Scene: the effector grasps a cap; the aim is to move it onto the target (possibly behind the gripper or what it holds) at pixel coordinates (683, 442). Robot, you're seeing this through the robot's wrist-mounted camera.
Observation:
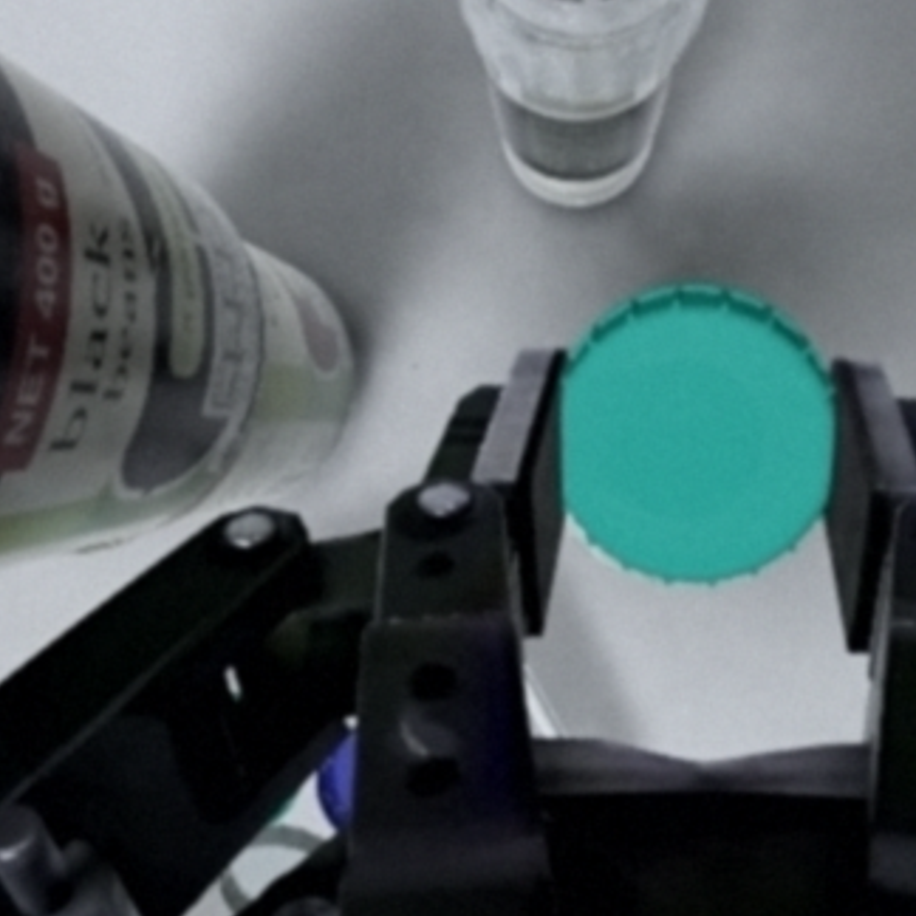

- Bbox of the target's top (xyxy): [536, 296, 826, 588]
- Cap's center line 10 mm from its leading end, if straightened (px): (703, 428)
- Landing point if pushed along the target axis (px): (681, 427)
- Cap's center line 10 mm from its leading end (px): (694, 449)
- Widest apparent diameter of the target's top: 295 px
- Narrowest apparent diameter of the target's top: 288 px
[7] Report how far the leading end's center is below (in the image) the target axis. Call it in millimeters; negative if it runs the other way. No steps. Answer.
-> -2.4
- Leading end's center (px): (694, 427)
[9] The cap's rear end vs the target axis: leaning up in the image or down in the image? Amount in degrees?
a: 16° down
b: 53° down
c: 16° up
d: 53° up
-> a
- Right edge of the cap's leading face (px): (839, 432)
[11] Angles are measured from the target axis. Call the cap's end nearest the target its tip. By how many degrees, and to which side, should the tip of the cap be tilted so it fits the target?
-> 6° to the left
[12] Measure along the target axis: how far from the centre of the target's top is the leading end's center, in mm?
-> Unclear when looking along the axis: probably 15 to 32 mm. A look from the side would help.
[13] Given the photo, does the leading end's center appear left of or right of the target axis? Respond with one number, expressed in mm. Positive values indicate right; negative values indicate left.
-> -0.4
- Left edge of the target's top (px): (533, 442)
